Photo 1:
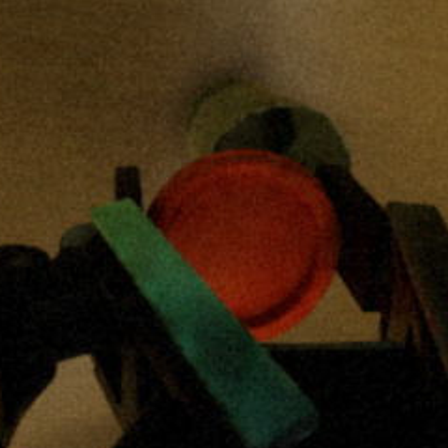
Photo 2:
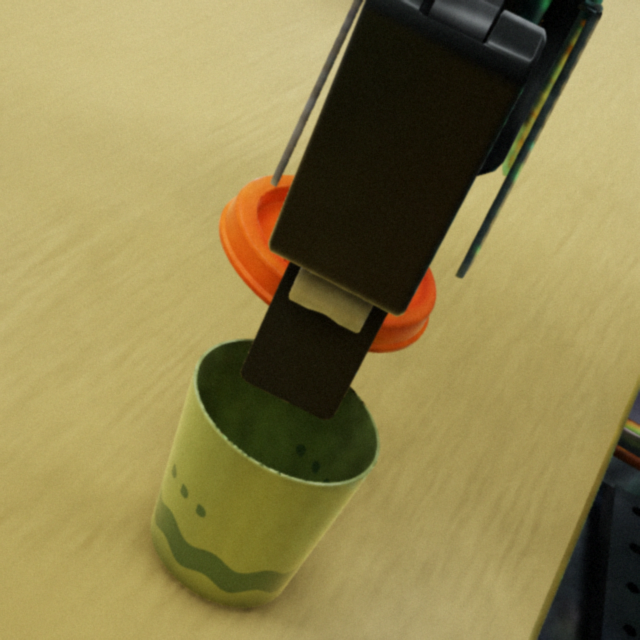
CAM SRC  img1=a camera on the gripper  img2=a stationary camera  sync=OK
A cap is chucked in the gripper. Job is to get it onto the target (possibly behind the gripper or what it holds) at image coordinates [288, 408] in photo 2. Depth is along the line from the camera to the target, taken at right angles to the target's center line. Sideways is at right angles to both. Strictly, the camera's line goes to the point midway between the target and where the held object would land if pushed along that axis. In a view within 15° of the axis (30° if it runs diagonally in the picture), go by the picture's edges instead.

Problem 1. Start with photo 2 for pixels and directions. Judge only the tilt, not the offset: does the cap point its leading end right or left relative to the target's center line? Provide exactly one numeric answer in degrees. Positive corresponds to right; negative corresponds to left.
-4
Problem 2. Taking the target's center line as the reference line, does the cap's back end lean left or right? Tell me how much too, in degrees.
Right, 4 degrees
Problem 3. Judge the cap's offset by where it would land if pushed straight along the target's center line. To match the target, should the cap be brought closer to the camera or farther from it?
Closer
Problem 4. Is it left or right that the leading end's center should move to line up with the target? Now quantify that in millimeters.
Right, 7.7 mm
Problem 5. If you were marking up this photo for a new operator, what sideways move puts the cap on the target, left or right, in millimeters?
Right, 7.7 mm
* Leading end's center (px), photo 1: [237, 243]
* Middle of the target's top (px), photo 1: [277, 177]
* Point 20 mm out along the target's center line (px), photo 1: [300, 205]
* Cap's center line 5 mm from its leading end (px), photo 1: [242, 251]
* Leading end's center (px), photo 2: [323, 271]
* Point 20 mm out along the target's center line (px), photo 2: [325, 341]
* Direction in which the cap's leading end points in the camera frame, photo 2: [-0.45, 0.71, 0.54]
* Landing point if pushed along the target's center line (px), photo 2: [280, 352]
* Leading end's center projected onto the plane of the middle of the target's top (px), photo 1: [218, 202]
